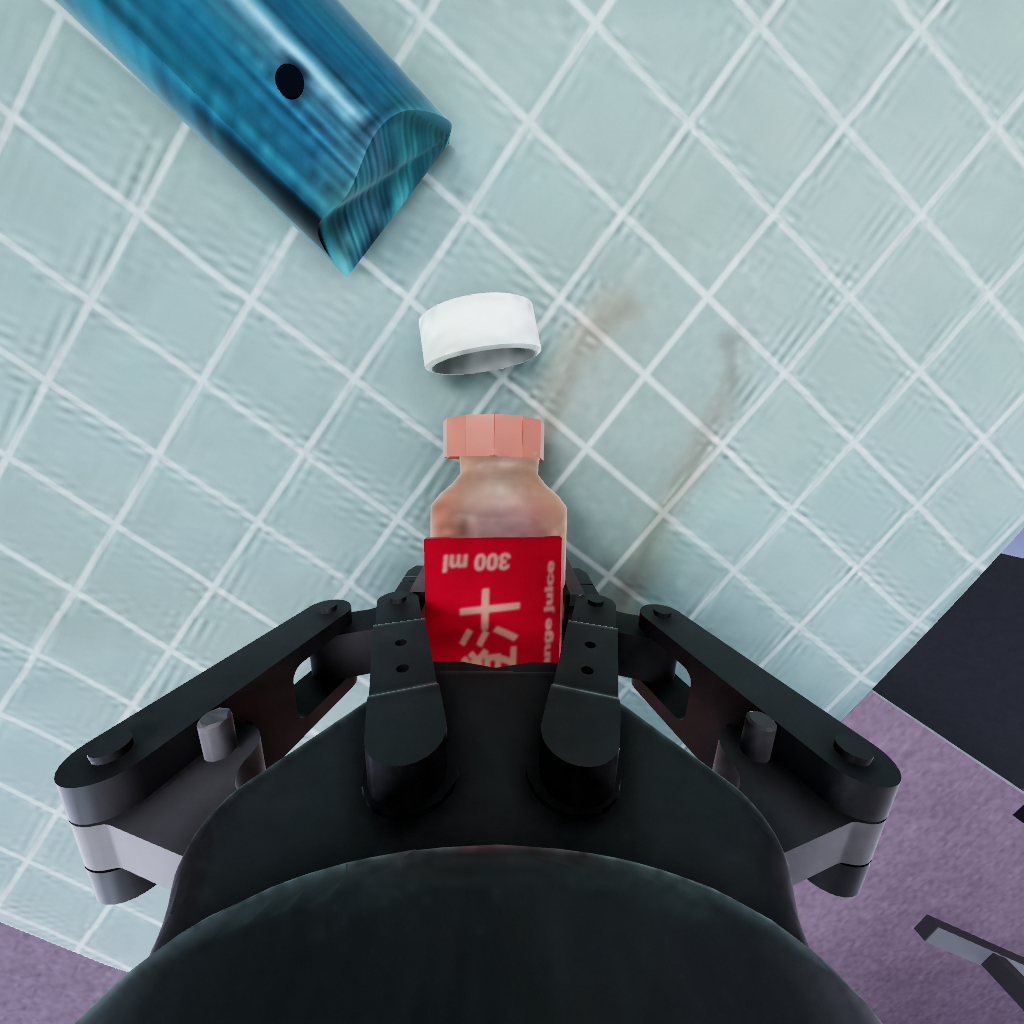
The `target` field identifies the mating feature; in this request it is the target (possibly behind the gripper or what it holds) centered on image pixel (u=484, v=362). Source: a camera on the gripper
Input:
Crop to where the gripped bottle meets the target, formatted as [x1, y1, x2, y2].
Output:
[270, 280, 720, 730]
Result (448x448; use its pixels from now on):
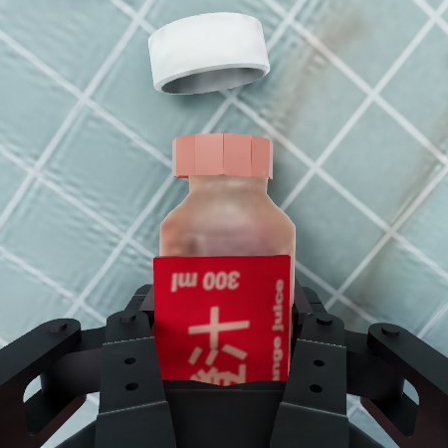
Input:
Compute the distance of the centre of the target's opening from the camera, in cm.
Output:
14.5 cm
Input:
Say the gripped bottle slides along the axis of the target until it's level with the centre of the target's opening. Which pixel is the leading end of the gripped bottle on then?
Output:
(212, 79)
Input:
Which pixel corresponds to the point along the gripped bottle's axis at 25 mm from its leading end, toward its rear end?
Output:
(222, 211)
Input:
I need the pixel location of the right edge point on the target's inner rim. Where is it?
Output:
(264, 73)
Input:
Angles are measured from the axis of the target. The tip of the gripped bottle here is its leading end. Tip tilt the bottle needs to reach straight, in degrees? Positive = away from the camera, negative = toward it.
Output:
-7°
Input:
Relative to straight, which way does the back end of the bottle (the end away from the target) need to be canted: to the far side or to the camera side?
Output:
Far side
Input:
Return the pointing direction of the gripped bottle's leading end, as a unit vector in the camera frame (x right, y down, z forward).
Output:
[0.02, -1.00, -0.09]
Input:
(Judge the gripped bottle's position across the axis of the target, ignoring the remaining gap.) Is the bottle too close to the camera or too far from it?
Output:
Too close
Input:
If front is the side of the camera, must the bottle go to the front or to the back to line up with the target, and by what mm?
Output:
To the back, 5 mm.
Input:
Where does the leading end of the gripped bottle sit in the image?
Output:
(223, 142)
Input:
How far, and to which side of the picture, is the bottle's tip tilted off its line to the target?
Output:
10° to the right
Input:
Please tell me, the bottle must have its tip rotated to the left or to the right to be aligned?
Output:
To the left.
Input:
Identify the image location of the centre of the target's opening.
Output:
(213, 81)
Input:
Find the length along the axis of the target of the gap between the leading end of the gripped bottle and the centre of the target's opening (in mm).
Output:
22
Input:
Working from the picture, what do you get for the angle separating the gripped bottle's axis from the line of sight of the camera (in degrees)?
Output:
81
